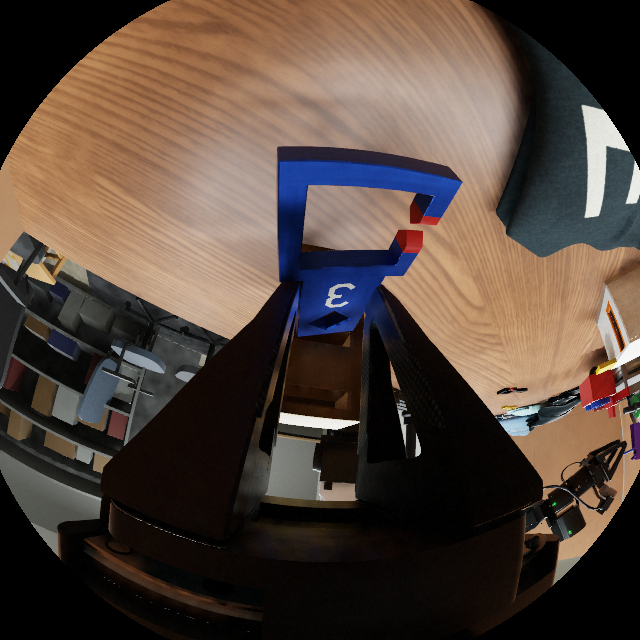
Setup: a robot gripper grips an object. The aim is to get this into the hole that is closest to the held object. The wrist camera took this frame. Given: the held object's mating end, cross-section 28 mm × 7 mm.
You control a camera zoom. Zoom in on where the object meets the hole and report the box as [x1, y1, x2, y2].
[210, 100, 480, 370]
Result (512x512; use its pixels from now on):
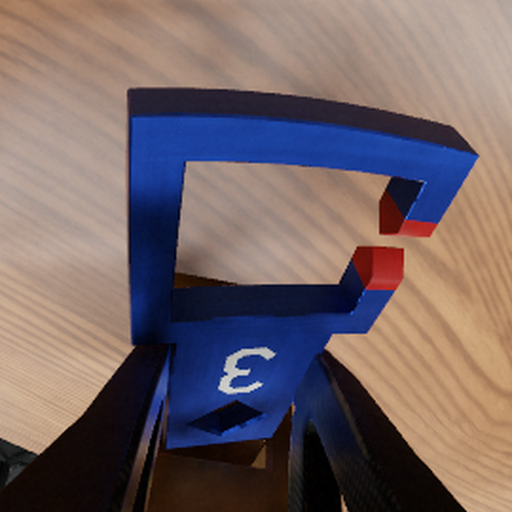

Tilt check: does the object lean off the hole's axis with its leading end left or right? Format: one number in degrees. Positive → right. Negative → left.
1

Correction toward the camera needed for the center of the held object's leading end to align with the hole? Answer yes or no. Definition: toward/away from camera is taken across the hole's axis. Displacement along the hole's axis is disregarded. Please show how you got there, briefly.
Leading end at (217, 431), hole at (211, 446)
Gap along the axis ≈ 2.5 mm
Pushed straight in, it lands at (215, 435)
Its miss has a component of 11.4 px away from the camera
Scale that way ≈ 3.39 px/mm
Offset = 11.4 / 3.39 = 3.4 mm
=> yes

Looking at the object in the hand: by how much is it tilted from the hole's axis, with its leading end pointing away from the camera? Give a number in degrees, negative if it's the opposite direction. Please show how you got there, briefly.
Leading end at (217, 431)
50 mm back along its center line: (258, 307)
If it were straight, that would be at (270, 294)
The difference has a component of 15.3 px toward the camera
At about 4.07 px/mm, that's 15.3 / 4.07 = 3.8 mm
Its tail end leans asin(3.8 / 50) = 4° that way, so its leading end points away from the camera
=> 4

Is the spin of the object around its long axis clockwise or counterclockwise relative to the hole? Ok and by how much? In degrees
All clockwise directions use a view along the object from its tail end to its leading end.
counterclockwise, 15 degrees

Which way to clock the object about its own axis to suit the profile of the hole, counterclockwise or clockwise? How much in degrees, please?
clockwise, 15 degrees

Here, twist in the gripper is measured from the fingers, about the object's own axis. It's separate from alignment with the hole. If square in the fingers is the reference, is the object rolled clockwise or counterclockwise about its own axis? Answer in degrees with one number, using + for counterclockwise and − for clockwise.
15
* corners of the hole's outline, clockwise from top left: (157, 423), (266, 440), (265, 468), (153, 451)
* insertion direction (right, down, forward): [-0.16, 0.48, 0.86]
